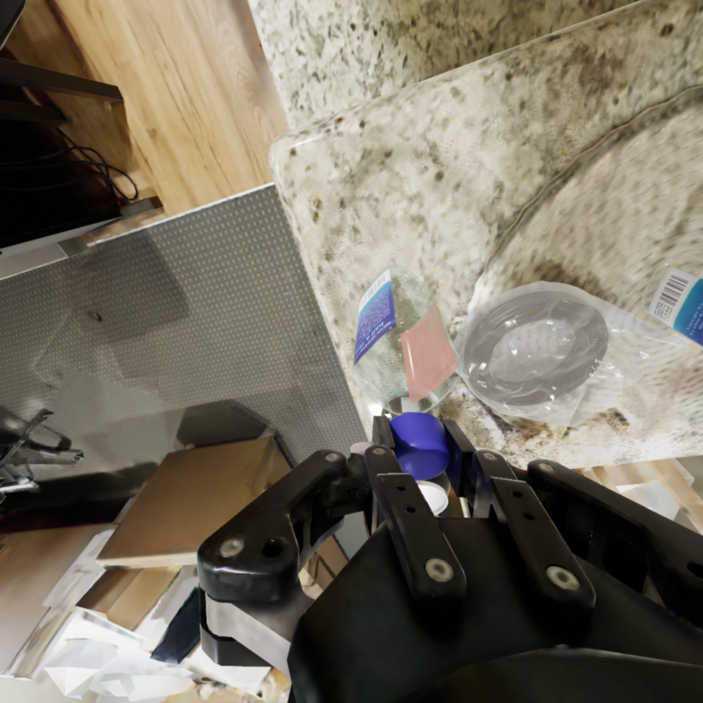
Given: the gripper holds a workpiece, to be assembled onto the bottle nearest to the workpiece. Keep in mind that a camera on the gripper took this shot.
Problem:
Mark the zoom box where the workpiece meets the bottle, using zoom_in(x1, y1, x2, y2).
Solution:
zoom_in(370, 380, 480, 490)
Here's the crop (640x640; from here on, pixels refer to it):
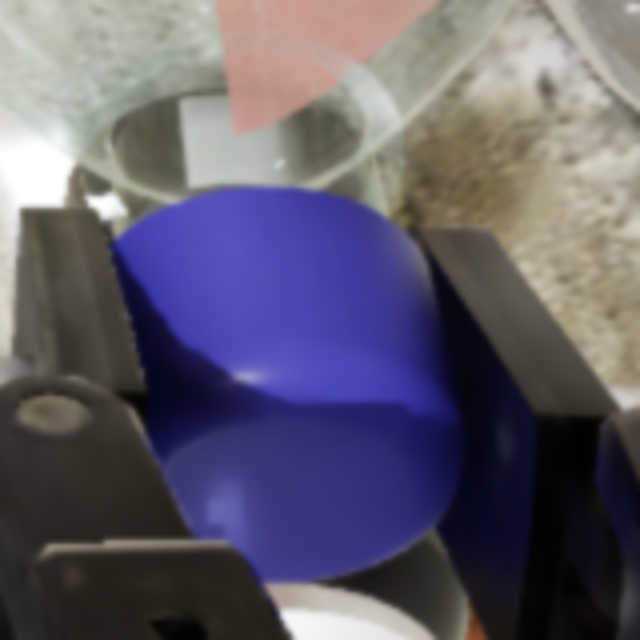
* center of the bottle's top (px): (256, 267)
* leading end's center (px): (254, 302)
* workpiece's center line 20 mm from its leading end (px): (286, 499)
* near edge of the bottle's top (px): (241, 166)
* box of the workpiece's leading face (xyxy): [80, 182, 430, 409]
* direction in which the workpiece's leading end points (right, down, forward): [0.04, -0.59, 0.81]

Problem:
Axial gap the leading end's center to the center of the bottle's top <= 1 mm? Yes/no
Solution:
no
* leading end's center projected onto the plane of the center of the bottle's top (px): (250, 271)

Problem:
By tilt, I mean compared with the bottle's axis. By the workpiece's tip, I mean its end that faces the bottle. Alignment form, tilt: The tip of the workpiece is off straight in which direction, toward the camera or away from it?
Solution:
The tip is off straight by 3° toward the camera.

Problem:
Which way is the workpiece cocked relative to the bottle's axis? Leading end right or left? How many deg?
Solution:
left, 1°

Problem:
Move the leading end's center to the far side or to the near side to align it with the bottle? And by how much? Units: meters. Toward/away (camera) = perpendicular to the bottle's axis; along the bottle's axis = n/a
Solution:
near side, 0.0004 m
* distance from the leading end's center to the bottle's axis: 0.0007 m
